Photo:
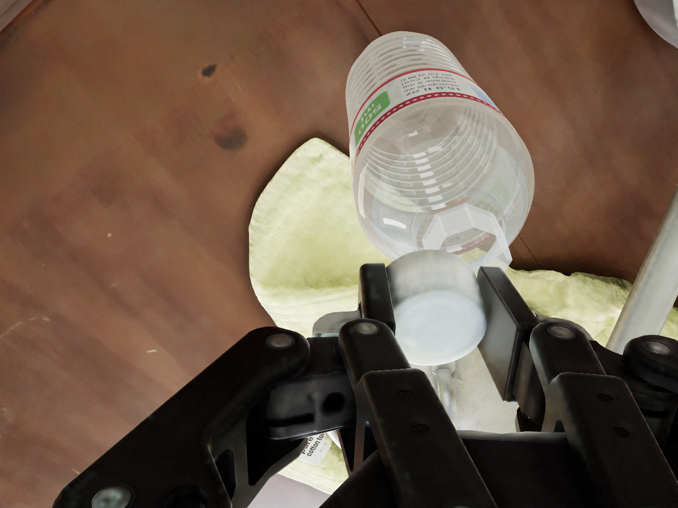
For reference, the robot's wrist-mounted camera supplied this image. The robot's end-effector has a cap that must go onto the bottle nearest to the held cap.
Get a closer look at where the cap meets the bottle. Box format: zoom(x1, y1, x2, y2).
zoom(240, 120, 570, 450)
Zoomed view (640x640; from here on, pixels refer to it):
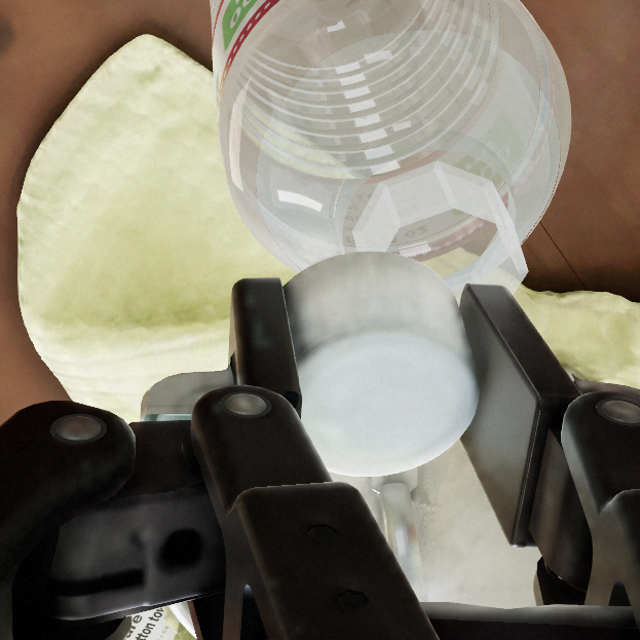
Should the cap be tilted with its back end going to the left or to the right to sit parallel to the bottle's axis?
Right
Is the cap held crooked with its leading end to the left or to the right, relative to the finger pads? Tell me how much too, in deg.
0 degrees
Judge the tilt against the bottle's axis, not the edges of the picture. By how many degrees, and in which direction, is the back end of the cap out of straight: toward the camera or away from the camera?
4°, away from the camera
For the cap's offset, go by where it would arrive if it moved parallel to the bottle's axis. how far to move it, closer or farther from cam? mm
closer, 3.1 mm
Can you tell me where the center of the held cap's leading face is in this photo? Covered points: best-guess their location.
(360, 331)
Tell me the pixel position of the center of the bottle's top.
(446, 272)
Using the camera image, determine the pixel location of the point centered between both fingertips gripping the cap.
(358, 337)
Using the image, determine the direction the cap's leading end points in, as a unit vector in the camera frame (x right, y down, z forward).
[-0.01, -0.58, 0.81]
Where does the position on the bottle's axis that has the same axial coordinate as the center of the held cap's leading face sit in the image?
(452, 285)
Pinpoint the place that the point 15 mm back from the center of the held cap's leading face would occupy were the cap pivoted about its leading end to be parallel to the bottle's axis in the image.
(375, 391)
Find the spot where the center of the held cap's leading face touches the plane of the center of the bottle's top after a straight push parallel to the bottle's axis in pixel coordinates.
(356, 316)
